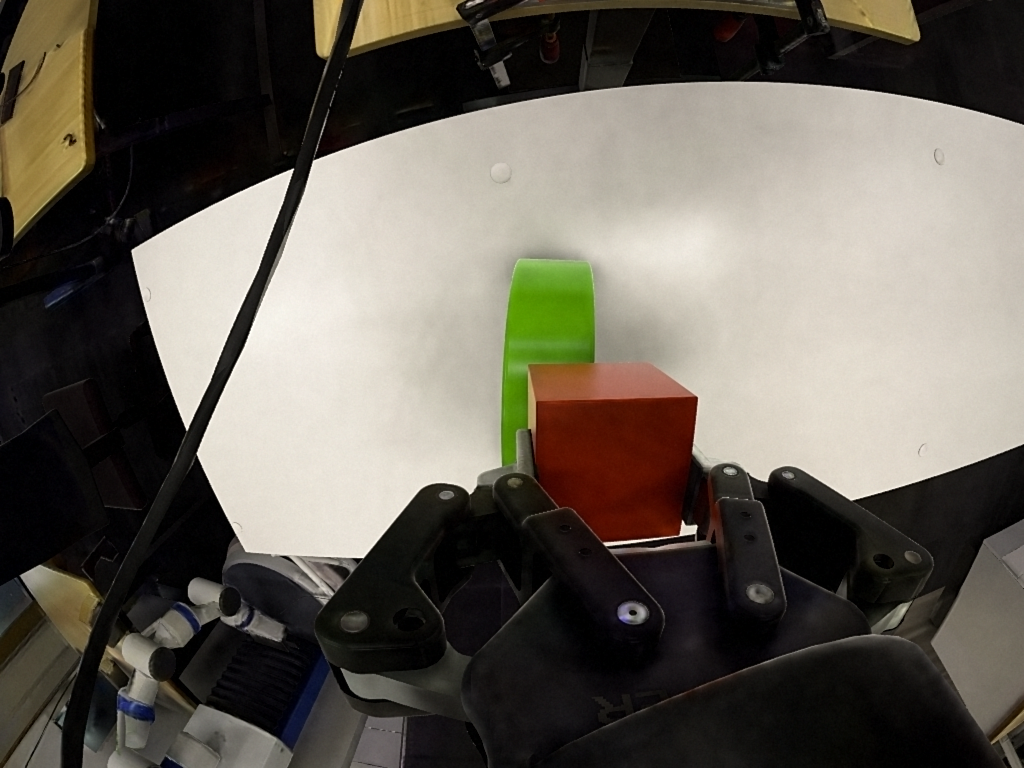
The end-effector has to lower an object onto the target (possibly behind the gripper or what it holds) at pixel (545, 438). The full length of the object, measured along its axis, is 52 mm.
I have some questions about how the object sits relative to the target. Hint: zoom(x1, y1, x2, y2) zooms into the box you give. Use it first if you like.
zoom(430, 210, 720, 500)
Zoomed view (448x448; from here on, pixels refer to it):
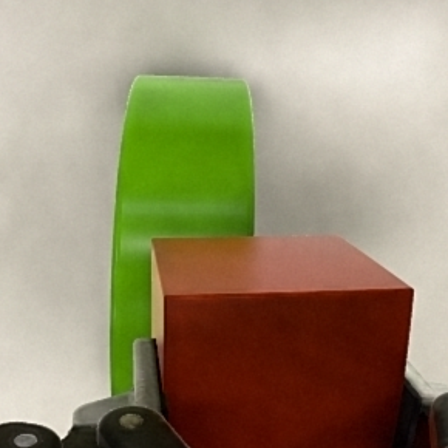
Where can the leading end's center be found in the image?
(244, 327)
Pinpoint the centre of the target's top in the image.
(178, 352)
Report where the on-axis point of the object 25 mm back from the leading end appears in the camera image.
(262, 361)
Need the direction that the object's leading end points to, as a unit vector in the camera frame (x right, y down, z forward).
[-0.01, -0.25, 0.97]
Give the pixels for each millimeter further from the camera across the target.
3.0
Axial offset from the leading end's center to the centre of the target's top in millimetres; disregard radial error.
9.3 mm
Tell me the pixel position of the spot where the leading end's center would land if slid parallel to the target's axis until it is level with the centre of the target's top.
(243, 312)
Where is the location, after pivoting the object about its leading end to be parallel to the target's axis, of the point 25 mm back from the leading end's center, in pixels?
(249, 372)
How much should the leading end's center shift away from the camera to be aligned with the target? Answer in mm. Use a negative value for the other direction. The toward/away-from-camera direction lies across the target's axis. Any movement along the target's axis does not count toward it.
12.8
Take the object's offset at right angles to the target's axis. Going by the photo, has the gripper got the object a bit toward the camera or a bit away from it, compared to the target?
A bit toward the camera, 12.8 mm.
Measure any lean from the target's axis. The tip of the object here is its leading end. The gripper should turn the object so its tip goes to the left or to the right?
So the tip goes to the right.
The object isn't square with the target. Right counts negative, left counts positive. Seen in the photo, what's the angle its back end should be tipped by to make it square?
7°
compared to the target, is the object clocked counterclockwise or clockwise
counterclockwise
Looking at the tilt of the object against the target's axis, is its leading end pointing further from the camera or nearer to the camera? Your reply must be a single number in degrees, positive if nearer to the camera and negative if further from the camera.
-7
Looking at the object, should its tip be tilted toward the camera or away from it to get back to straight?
toward
